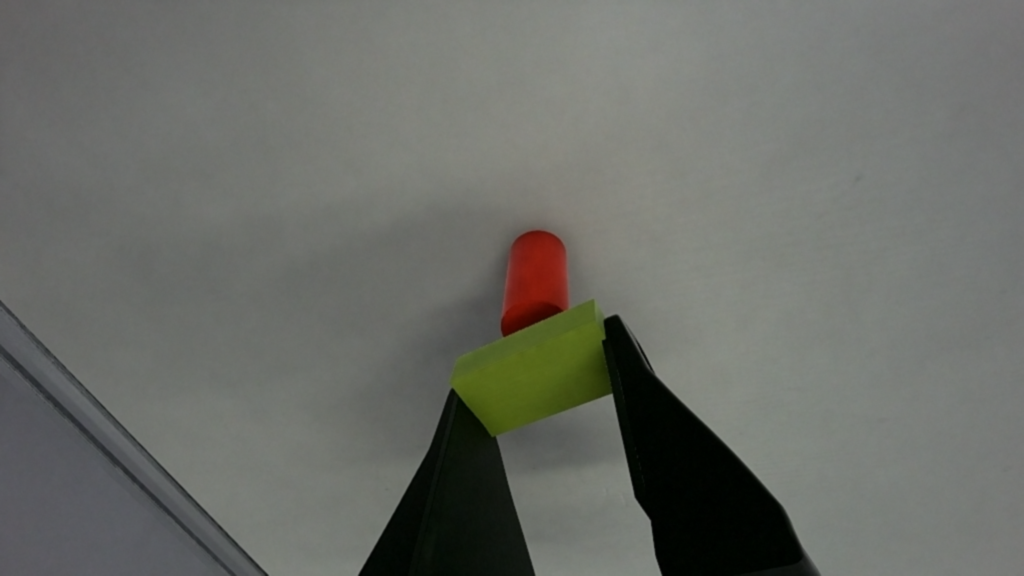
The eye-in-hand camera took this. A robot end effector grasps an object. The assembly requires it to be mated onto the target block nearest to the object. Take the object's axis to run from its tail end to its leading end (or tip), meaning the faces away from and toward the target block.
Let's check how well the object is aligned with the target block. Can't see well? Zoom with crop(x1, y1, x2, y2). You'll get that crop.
crop(450, 210, 710, 470)
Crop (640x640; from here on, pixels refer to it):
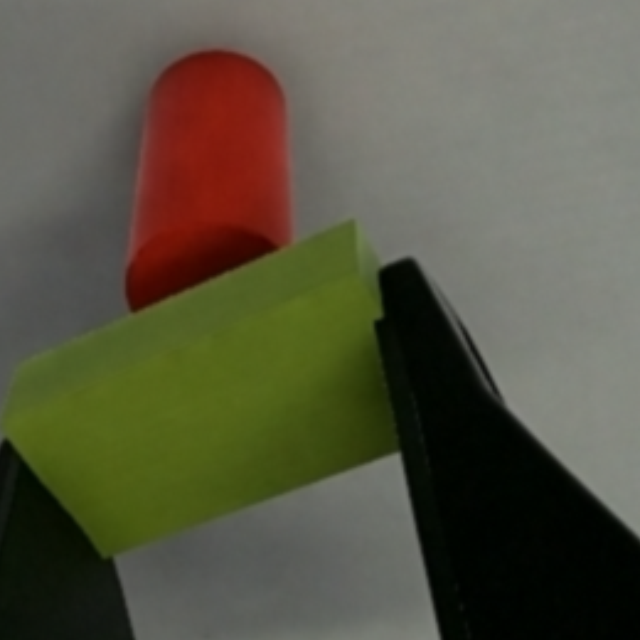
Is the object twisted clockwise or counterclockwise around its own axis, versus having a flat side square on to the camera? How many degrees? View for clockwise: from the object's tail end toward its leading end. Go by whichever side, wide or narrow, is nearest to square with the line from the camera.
Counterclockwise, 34°
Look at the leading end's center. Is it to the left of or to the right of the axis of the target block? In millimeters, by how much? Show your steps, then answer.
Leading end at x=225, y=365, target block at x=210, y=292
Gap along the axis ≈ 15.8 mm
Pushed straight on, it lands at x=227, y=290
Its miss has a component of 16.5 px right
Scale that way ≈ 7.04 px/mm
Offset = 16.5 / 7.04 = 2.3 mm
Answer: Right, 2.3 mm
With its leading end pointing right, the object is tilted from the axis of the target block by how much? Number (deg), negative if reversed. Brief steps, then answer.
Leading end at x=225, y=365
10 mm back along its center line: x=220, y=413
If it were straight, that would be at x=224, y=419
The difference has a component of 4.4 px left
At about 8.0 px/mm, that's 4.4 / 8.0 = 0.6 mm
Its tail end leans asin(0.6 / 10) = 3° that way, so its leading end points right
Answer: +3
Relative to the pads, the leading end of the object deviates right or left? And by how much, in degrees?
0°
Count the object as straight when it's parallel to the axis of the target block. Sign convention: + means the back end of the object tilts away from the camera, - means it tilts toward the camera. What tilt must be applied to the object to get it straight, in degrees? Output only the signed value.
+5
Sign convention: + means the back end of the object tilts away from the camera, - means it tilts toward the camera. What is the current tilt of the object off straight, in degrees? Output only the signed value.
-5
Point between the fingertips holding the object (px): x=254, y=422
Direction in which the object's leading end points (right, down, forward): [0.11, -0.48, 0.87]
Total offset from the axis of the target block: 2.4 mm
